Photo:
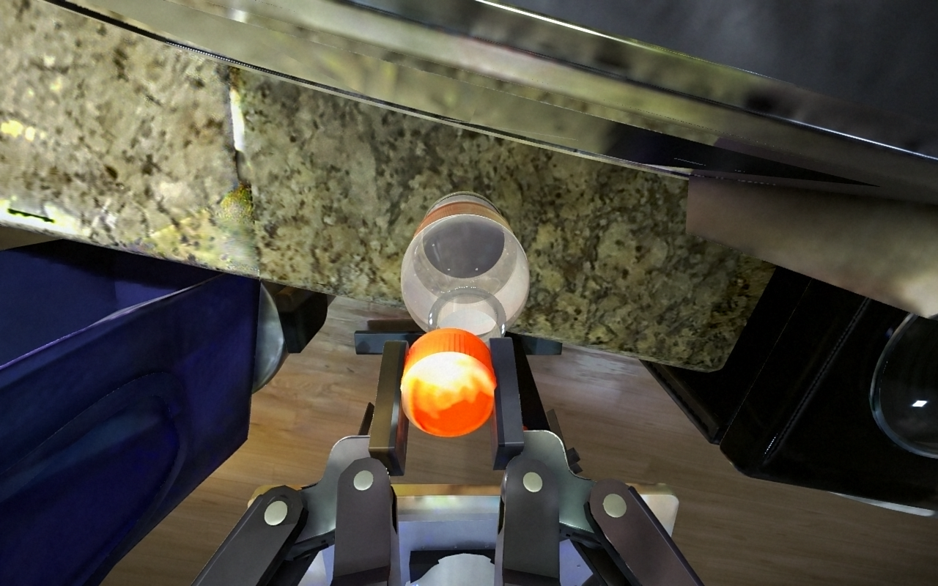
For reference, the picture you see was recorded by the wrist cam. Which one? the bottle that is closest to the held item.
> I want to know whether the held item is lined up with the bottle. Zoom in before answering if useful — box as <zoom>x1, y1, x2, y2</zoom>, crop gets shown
<zoom>340, 220, 560, 440</zoom>
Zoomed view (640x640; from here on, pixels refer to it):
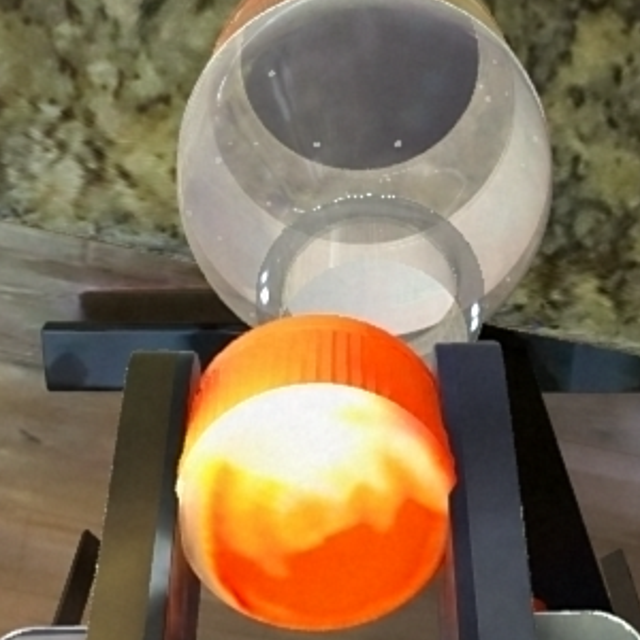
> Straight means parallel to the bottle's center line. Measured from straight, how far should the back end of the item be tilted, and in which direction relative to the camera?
2°, away from the camera
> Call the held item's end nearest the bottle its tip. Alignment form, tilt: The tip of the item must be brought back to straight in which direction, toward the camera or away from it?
The tip must be brought back 2° toward the camera.
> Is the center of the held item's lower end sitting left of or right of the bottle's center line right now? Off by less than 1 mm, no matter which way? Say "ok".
left
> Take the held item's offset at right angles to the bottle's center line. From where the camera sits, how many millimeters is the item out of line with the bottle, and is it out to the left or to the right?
6.6 mm, to the left
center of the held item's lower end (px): x=317, y=433
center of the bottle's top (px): x=370, y=305
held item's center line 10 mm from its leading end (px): x=317, y=480
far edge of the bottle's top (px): x=369, y=406
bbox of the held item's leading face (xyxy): [187, 314, 446, 544]
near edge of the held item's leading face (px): x=316, y=313
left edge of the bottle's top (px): x=253, y=305
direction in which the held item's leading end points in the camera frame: [-0.05, -0.31, 0.95]
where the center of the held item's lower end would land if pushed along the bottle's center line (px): x=324, y=303
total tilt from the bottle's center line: 3°
